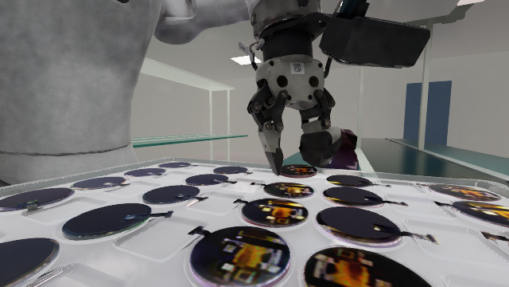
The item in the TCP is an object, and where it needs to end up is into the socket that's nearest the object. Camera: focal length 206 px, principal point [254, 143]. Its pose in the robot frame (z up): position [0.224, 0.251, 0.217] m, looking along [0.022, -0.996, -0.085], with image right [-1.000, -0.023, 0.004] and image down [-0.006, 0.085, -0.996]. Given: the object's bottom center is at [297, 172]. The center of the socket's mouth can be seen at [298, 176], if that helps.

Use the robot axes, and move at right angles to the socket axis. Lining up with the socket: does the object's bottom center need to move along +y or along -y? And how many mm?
Can't tell exactly from this view: somewhere between 8 mm -y and 8 mm +y. A closer look or another angle would help.

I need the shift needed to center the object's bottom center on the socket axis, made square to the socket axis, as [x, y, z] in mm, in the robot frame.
[-1.3, 4.1, 0.0]

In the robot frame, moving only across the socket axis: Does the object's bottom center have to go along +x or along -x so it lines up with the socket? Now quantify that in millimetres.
1 mm -x

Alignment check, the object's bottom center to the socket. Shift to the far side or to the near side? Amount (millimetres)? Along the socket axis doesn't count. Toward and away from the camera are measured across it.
Hard to tell from this view: probably between 7 mm to the near side and 14 mm to the far side. I'd look again from closer, or from another side.

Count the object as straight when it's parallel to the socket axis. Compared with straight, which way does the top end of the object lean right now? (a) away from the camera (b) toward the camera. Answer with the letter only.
b

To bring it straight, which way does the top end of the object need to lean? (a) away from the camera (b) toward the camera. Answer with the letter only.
a

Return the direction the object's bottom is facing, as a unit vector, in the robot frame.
[-0.04, -0.08, -1.00]

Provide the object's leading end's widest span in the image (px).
40

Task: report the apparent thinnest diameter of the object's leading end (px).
12

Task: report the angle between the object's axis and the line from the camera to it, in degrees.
73

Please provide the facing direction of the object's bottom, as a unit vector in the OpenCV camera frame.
[0.04, 0.99, 0.17]

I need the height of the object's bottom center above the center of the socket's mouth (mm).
4

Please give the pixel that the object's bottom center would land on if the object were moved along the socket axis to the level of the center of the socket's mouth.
[296, 175]
